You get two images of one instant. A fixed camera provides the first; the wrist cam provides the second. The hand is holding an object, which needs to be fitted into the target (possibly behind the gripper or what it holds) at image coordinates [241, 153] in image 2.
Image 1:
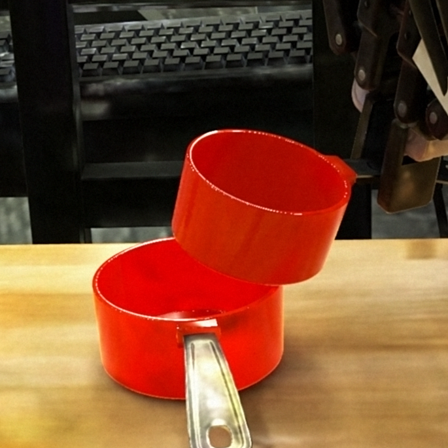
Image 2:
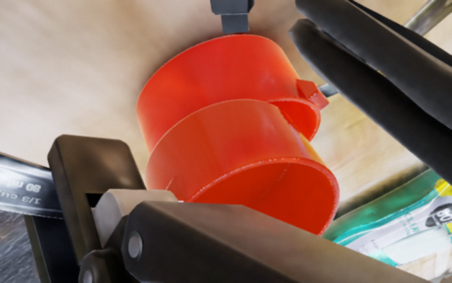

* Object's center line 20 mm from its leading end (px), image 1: [260, 198]

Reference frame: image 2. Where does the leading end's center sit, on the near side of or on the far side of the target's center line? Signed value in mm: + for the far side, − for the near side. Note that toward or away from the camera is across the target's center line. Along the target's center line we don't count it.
-22
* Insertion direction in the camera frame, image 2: [-0.37, -0.81, 0.45]
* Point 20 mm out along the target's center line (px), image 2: [260, 194]
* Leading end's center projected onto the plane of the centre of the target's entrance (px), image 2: [212, 139]
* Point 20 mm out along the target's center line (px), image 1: [184, 228]
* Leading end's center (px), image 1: [247, 244]

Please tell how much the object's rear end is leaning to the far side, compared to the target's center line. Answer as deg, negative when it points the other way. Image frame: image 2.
-17

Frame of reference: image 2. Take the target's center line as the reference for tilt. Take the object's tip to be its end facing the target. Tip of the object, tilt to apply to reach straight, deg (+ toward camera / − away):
17°
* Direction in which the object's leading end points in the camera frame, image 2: [-0.32, -0.65, 0.69]
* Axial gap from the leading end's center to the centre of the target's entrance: 10 mm
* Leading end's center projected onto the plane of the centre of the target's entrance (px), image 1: [248, 268]
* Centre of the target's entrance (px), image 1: [187, 276]
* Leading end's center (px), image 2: [222, 161]

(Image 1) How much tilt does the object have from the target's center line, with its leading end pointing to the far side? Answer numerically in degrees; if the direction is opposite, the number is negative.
5

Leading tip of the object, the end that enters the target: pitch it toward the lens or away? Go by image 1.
Toward the lens

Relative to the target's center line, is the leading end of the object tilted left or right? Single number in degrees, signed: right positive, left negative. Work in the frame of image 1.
-16

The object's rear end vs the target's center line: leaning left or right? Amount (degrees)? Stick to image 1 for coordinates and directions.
16° right

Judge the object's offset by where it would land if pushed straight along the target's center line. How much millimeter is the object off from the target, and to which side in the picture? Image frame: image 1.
23 mm to the right

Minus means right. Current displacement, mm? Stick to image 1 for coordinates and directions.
-23 mm
